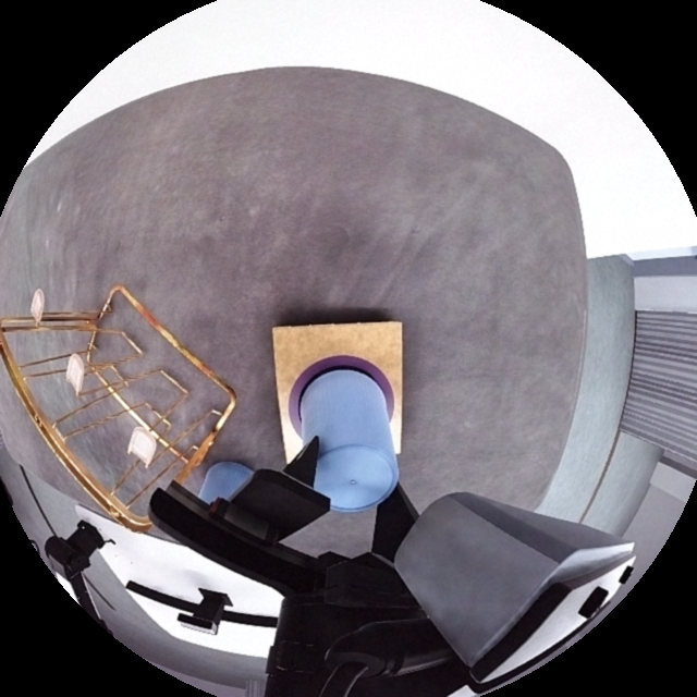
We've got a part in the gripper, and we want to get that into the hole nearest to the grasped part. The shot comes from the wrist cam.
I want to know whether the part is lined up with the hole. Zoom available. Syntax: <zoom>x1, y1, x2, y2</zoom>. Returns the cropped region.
<zoom>250, 330, 430, 510</zoom>
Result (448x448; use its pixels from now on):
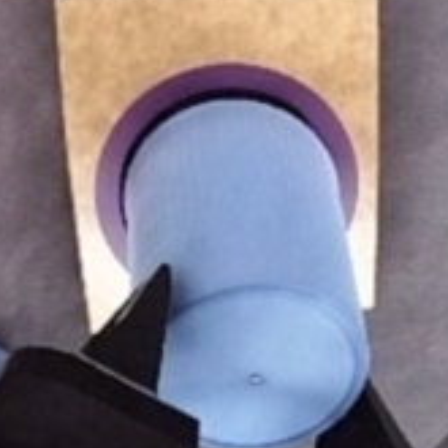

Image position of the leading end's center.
[231, 201]

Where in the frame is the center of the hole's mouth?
[229, 196]

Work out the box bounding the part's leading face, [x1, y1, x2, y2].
[125, 99, 337, 290]

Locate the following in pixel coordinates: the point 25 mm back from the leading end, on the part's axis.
[235, 230]

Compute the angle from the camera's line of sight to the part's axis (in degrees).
25

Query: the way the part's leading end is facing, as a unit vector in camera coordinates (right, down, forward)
[-0.07, -0.19, 0.98]

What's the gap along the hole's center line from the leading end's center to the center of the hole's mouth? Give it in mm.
Hard to tell from this far: about 0 to 21 mm. A closer look would settle it.

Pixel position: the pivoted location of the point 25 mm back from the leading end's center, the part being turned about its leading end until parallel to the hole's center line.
[239, 226]

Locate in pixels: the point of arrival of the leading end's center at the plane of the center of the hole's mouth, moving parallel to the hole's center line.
[230, 198]

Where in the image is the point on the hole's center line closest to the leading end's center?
[230, 199]

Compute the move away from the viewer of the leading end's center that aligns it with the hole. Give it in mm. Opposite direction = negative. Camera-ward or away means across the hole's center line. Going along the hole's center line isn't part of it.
-1.0

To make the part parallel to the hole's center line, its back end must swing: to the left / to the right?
Right

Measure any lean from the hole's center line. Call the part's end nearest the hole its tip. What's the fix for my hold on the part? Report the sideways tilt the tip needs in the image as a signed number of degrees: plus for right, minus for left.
-4°

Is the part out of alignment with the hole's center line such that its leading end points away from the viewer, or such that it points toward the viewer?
Toward

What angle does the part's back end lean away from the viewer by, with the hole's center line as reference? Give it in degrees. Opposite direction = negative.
3
